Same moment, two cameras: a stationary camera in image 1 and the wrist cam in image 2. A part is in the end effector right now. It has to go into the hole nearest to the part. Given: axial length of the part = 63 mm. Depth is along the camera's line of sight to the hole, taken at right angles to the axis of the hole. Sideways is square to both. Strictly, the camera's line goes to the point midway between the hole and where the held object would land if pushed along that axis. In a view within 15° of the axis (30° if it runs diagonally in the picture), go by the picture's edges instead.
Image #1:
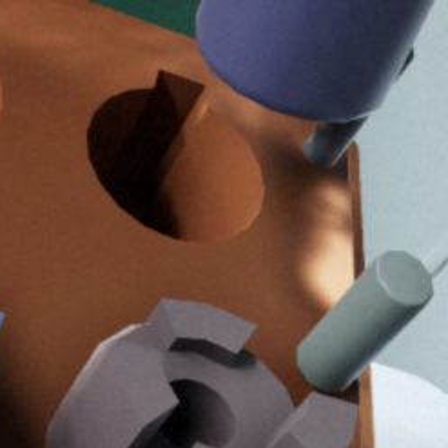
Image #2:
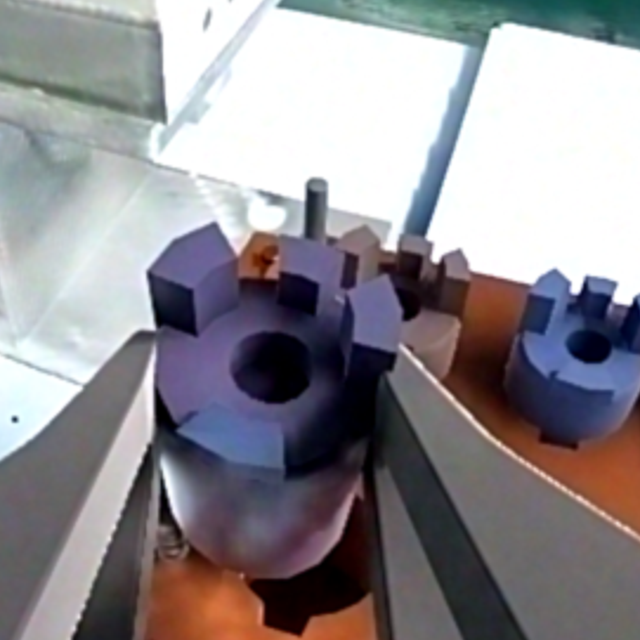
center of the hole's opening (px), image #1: (177, 152)
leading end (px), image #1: (288, 64)
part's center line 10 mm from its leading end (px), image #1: (314, 4)
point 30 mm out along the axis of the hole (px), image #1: (262, 12)
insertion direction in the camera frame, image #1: [-0.42, 0.53, 0.74]
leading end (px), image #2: (260, 500)
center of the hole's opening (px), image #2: (308, 555)
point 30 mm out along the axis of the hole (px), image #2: (315, 474)
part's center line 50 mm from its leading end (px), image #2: (265, 369)
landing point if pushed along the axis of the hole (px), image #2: (260, 554)
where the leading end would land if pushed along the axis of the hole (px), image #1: (228, 156)

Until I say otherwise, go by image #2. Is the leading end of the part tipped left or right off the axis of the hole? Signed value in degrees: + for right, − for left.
-1

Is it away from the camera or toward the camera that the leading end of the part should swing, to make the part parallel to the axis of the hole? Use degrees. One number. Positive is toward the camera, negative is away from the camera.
11

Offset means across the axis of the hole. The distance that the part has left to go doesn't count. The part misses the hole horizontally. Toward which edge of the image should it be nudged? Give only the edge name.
right
